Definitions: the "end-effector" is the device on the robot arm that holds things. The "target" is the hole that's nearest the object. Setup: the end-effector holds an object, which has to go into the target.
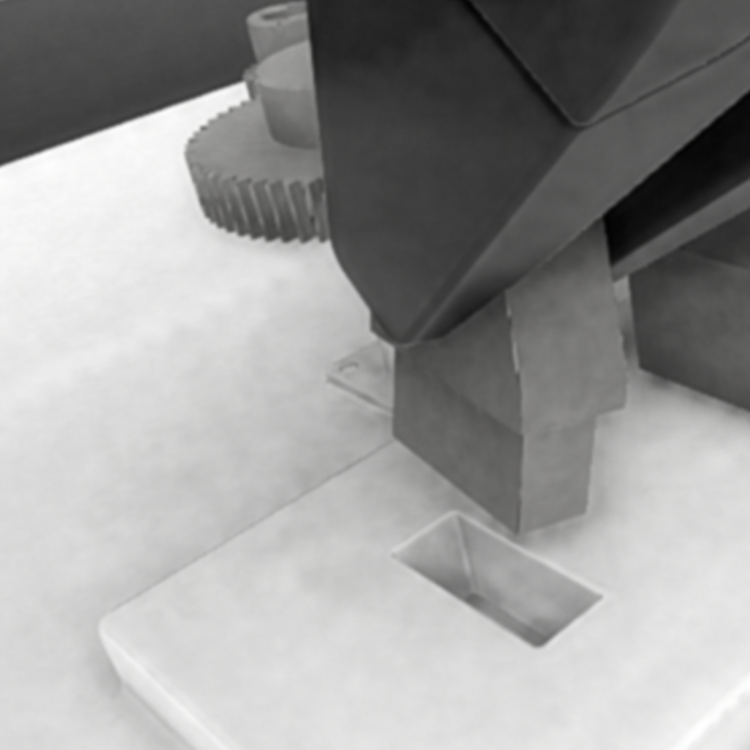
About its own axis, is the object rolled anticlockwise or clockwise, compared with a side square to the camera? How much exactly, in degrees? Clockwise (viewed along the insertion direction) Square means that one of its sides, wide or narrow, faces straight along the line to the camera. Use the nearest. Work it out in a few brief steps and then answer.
Across its leading end, its midline runs from (450, 482) to (518, 463)
Square to the camera, that would run from (443, 470) to (526, 475)
So it's rolled about 36° anticlockwise
Final answer: Anticlockwise, 36°
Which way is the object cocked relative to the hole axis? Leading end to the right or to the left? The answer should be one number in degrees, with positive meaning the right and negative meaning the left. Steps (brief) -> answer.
Leading end at (485, 472)
10 mm back along its center line: (492, 360)
If it were straight, that would be at (462, 369)
The difference has a component of 31.5 px to the right
At about 12.94 px/mm, that's 31.5 / 12.94 = 2.4 mm
Its top leans asin(2.4 / 10) = 14° that way, so its leading end points to the left
Final answer: -14
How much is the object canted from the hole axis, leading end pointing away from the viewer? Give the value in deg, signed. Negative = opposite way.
-5
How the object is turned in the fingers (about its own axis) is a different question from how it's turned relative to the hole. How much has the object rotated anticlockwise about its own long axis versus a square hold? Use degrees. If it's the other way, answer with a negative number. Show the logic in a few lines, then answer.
Across its leading end, its midline runs from (450, 482) to (518, 463)
Square in the fingers, that would run from (452, 484) to (516, 461)
So it's rolled about 6° clockwise
Final answer: -6
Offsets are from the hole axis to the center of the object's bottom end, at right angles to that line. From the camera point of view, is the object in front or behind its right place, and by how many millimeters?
Behind, 1.1 mm
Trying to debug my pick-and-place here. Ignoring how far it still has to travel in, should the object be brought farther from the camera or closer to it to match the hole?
Closer
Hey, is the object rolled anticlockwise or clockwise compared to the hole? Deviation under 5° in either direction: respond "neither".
Clockwise
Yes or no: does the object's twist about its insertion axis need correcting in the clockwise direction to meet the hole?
No
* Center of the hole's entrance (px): (492, 573)
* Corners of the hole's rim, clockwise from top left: (388, 553), (453, 509), (604, 594), (538, 648)
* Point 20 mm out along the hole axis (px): (446, 375)
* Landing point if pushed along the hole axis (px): (505, 562)
